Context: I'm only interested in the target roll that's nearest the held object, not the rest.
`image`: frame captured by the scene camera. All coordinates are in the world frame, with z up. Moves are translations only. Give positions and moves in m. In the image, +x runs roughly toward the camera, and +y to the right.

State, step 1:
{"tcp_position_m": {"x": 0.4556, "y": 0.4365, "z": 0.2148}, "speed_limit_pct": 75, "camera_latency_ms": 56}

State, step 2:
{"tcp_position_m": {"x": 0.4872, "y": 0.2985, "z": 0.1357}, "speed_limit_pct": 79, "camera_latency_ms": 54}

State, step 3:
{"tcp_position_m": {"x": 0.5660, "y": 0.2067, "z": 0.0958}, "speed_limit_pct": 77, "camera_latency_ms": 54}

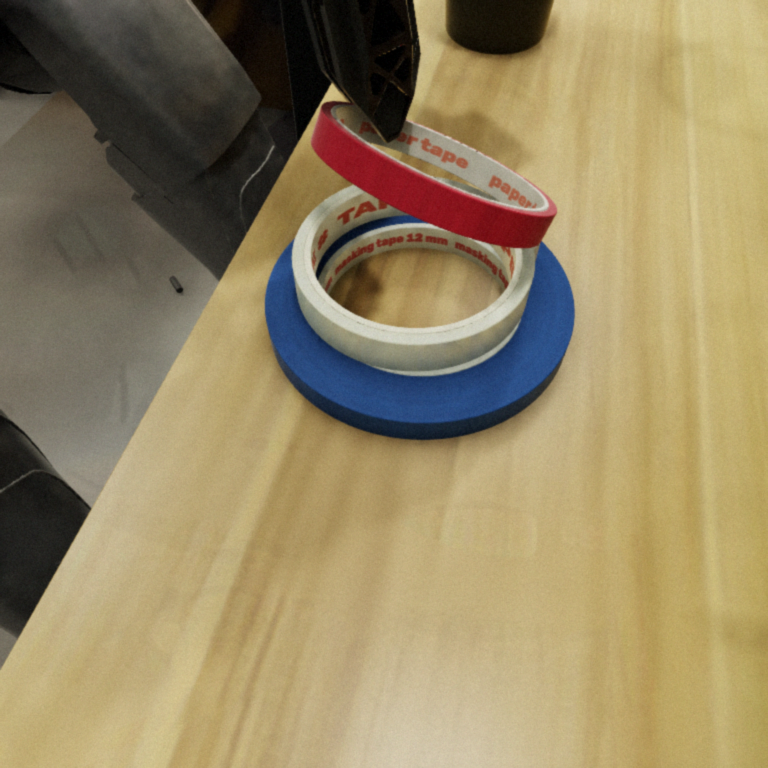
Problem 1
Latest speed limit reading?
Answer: 77%
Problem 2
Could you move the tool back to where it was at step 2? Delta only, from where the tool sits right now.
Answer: {"x": -0.0788, "y": 0.0918, "z": 0.0399}
